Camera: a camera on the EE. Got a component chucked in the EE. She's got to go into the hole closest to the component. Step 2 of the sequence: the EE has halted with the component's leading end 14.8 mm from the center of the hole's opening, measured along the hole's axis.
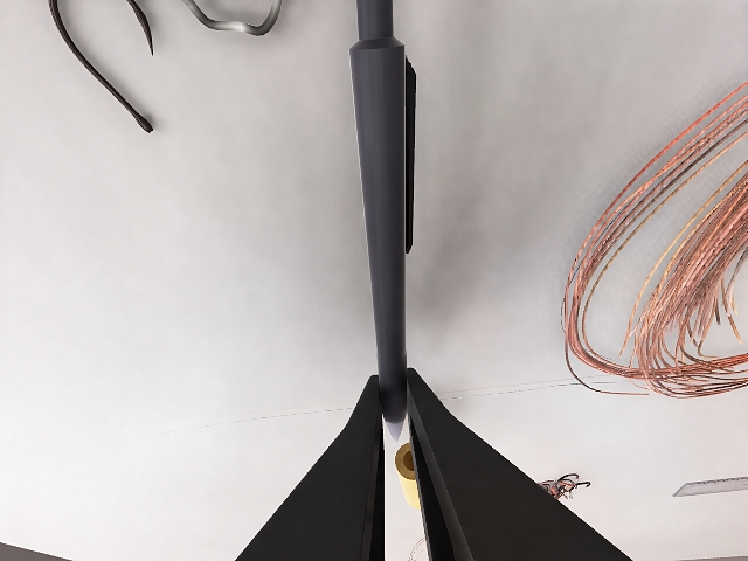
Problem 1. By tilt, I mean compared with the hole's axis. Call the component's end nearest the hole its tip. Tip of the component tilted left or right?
Left

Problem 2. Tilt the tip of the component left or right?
Right

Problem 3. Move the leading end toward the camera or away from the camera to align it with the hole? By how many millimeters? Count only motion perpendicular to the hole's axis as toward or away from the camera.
toward, 2.8 mm

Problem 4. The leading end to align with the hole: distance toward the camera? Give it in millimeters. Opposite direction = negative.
2.8

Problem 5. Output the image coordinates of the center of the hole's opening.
(412, 460)

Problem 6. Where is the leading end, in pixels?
(395, 442)

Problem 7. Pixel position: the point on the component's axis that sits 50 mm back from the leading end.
(393, 371)

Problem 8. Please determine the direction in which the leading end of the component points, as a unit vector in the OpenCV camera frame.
[0.06, 0.77, 0.64]

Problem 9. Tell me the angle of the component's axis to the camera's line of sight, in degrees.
23°

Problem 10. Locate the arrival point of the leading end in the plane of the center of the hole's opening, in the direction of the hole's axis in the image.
(399, 456)
